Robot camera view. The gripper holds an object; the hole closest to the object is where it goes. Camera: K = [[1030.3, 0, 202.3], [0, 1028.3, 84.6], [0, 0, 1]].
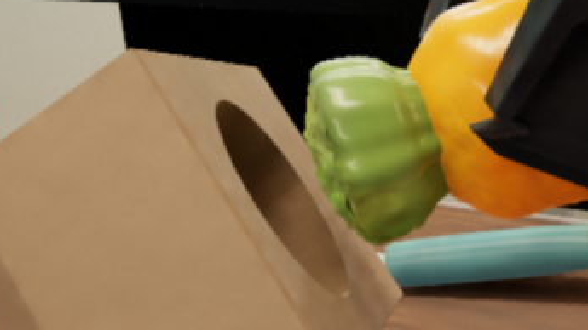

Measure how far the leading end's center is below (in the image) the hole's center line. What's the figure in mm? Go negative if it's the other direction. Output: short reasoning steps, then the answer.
Leading end at (311, 162), hole at (284, 196)
Gap along the axis ≈ 6.2 mm
Pushed straight in, it lands at (281, 181)
Its miss has a component of 13.9 px toward the top of the picture
Scale that way ≈ 5.98 px/mm
Offset = 13.9 / 5.98 = 2.3 mm
Final answer: -2.3
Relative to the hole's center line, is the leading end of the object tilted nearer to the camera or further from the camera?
nearer
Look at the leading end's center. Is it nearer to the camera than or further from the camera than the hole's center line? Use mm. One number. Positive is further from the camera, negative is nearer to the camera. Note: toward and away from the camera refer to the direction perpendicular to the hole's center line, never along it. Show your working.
Leading end at (311, 162), hole at (284, 196)
Gap along the axis ≈ 6.2 mm
Pushed straight in, it lands at (281, 181)
Its miss has a component of 5.4 px further from the camera
Scale that way ≈ 1.32 px/mm
Offset = 5.4 / 1.32 = 4.1 mm
Final answer: +4.1
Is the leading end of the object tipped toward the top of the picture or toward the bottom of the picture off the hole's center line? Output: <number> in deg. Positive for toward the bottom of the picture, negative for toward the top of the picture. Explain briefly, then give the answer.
Leading end at (311, 162)
20 mm back along its center line: (427, 130)
If it were straight, that would be at (411, 96)
The difference has a component of 36.9 px toward the bottom of the picture
At about 6.08 px/mm, that's 36.9 / 6.08 = 6.1 mm
Its back end leans asin(6.1 / 20) = 18° that way, so its leading end points toward the top of the picture
Final answer: -18
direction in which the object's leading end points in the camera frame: [-0.96, 0.27, 0.11]
